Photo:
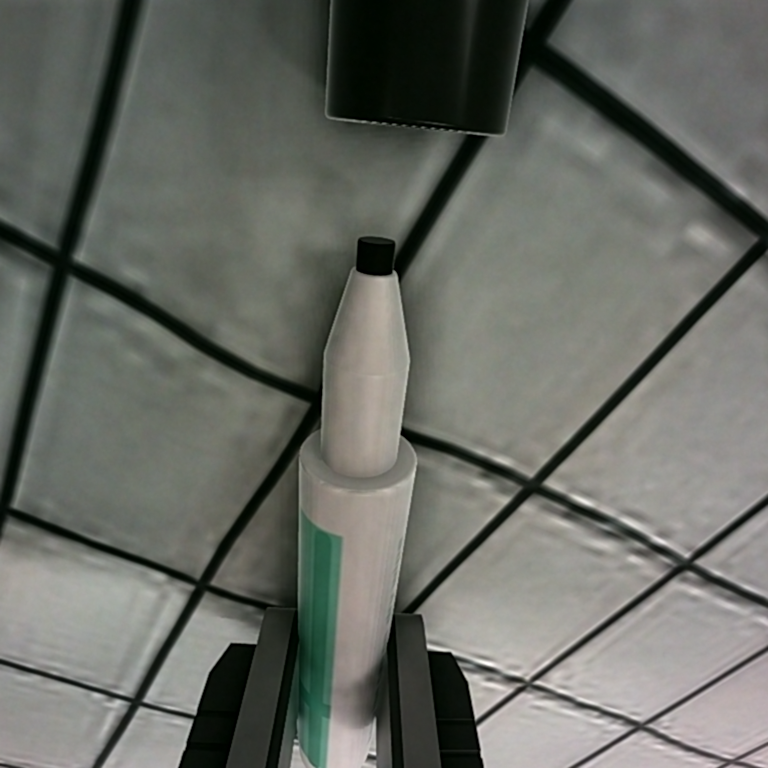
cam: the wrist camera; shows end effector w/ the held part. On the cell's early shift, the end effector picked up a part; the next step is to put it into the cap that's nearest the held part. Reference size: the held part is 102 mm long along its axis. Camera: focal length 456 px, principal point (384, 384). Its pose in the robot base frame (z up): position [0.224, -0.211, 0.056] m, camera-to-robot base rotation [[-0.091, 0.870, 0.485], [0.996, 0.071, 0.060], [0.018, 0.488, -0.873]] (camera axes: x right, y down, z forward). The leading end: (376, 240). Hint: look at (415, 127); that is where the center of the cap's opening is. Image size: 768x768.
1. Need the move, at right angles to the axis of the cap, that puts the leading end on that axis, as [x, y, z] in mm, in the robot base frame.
[0.0, 2.5, 1.8]
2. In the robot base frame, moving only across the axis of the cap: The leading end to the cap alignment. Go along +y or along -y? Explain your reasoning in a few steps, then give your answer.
Move right ≈ 2.6 mm, along [0.00, 1.00, 0.05]
Move to the far side ≈ -1.7 mm, along [0.00, 0.05, -1.00]
y: 2.6 × 1.0 + -1.7 × 0.05 = 2.5 mm
Answer: +y
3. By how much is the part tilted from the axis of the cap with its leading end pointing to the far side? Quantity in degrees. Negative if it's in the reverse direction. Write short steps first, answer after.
If it were straight, the part would be seen about 102° from end-on
It's seen about 101° from end-on
Its back end leans 102 - 101 = 1° to the near side, so its leading end points to the far side
Answer: 1
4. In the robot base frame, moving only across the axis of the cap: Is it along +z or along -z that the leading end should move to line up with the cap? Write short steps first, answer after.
Move right ≈ 2.6 mm, along [0.00, 1.00, 0.05]
Move to the far side ≈ -1.7 mm, along [0.00, 0.05, -1.00]
z: 2.6 × 0.05 + -1.7 × -1.0 = 1.8 mm
Answer: +z
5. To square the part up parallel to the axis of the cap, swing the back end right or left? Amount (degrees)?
0°
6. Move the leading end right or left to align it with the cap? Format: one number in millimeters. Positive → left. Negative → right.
-2.6
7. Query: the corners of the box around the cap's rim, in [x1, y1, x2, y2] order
[357, 121, 472, 133]
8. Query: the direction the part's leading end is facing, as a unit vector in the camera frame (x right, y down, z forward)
[0.09, -0.88, -0.47]
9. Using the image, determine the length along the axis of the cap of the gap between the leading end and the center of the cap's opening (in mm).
10.4 mm
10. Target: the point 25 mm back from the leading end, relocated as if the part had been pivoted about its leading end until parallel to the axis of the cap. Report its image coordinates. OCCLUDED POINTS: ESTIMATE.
(360, 437)
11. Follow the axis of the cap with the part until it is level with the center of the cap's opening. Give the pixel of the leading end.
(386, 124)
